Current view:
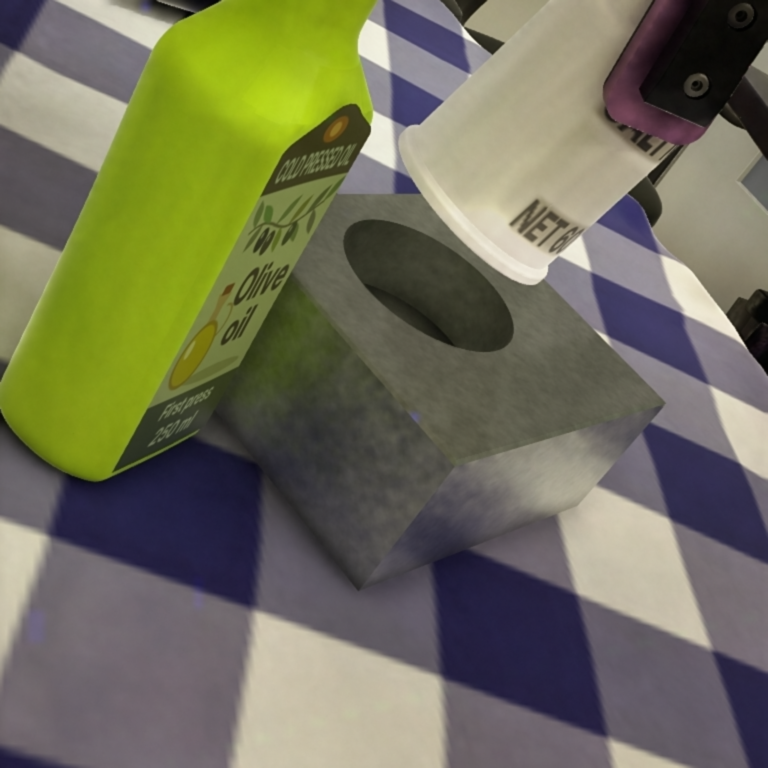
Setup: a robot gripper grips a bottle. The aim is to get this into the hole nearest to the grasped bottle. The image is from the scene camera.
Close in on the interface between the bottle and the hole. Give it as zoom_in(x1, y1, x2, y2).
zoom_in(230, 0, 650, 420)
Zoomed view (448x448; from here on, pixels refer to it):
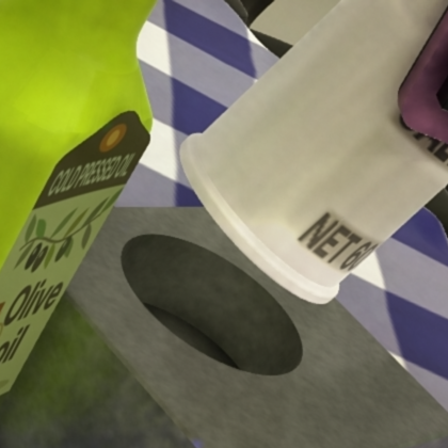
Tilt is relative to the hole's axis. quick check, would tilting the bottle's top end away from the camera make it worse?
yes
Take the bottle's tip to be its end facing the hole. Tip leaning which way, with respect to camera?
Toward the camera.
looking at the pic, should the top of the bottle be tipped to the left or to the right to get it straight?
left
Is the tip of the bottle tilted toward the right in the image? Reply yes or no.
no
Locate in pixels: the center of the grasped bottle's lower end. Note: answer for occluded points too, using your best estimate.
[256, 221]
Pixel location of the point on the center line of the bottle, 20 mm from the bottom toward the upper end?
[327, 155]
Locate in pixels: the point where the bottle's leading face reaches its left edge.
[181, 143]
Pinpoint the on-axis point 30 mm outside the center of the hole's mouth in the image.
[289, 191]
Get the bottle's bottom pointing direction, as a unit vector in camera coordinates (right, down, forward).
[-0.68, 0.61, 0.41]
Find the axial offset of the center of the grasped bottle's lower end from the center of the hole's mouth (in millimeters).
20.9
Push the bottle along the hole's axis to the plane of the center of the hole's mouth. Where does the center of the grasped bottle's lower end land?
[204, 298]
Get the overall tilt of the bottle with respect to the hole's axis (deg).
14
